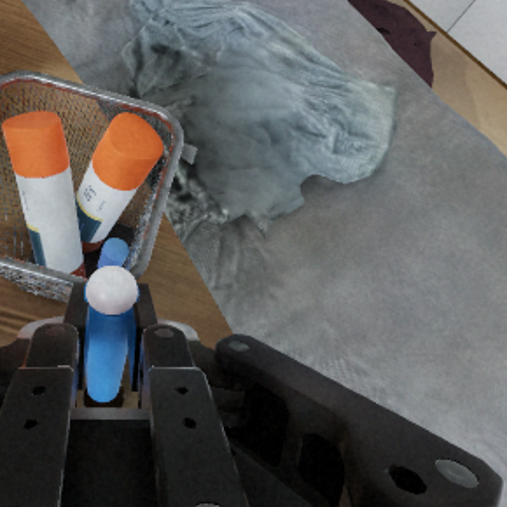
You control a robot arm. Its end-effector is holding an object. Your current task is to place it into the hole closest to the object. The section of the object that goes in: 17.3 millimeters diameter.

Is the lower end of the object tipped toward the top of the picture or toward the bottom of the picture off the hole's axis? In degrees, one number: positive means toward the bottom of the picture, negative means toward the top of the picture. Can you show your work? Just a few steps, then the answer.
Lower end at [103, 385]
50 mm back along its center line: [106, 348]
If it were straight, that would be at [101, 376]
The difference has a component of 29.0 px toward the top of the picture
At about 2.46 px/mm, that's 29.0 / 2.46 = 11.8 mm
Its upper end leans asin(11.8 / 50) = 14° that way, so its lower end points toward the bottom of the picture
So: +14

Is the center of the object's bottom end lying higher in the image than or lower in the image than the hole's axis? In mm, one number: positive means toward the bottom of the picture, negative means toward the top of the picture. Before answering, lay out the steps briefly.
Lower end at [103, 385], hole at [103, 395]
Gap along the axis ≈ 2.3 mm
Pushed straight in, it lands at [103, 386]
Its miss has a component of 9.3 px toward the top of the picture
Scale that way ≈ 1.99 px/mm
Offset = 9.3 / 1.99 = 4.7 mm
So: -4.7

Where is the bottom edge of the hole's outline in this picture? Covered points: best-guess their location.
[102, 418]

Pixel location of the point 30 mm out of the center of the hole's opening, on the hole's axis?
[101, 392]

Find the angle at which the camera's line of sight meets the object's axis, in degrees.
18°

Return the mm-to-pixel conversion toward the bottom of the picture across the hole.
2.0
